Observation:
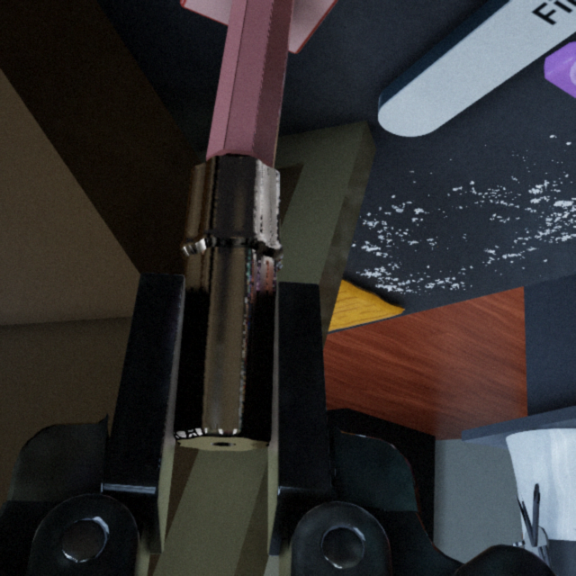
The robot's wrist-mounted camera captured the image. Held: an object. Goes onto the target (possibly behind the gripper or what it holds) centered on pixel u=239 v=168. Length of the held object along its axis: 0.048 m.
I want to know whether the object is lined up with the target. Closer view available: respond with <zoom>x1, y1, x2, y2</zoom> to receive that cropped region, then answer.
<zoom>10, 100, 360, 450</zoom>
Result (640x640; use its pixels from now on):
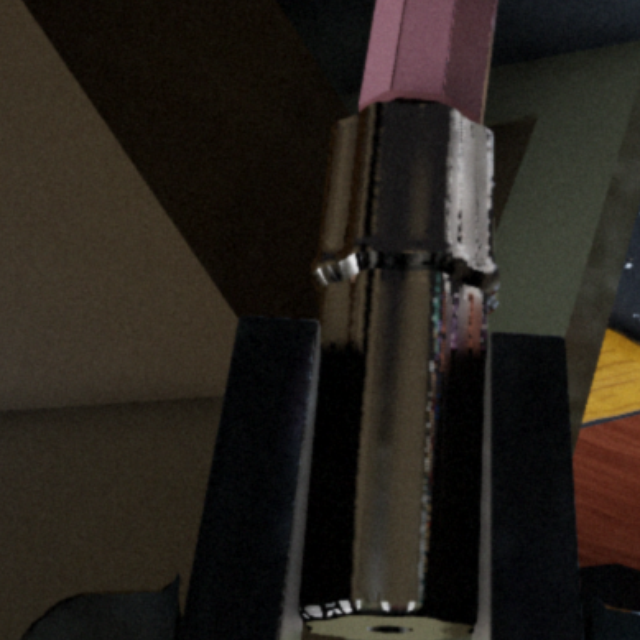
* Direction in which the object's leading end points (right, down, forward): [0.01, -0.93, 0.37]
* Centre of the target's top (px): (420, 125)
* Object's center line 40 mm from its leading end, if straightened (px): (354, 538)
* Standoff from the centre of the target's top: 4.8 mm
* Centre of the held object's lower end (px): (412, 145)
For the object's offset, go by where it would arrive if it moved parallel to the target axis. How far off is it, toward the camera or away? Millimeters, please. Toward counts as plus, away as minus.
+3.8 mm
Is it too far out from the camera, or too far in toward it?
Too far in toward the camera, 3.8 mm.
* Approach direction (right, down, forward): [0.10, -0.92, 0.37]
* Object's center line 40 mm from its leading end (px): (394, 540)
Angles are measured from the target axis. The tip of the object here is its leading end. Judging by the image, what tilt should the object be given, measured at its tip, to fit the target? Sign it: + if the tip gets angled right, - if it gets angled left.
5°
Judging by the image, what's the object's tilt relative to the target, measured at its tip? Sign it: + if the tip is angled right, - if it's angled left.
-5°
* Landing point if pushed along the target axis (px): (418, 105)
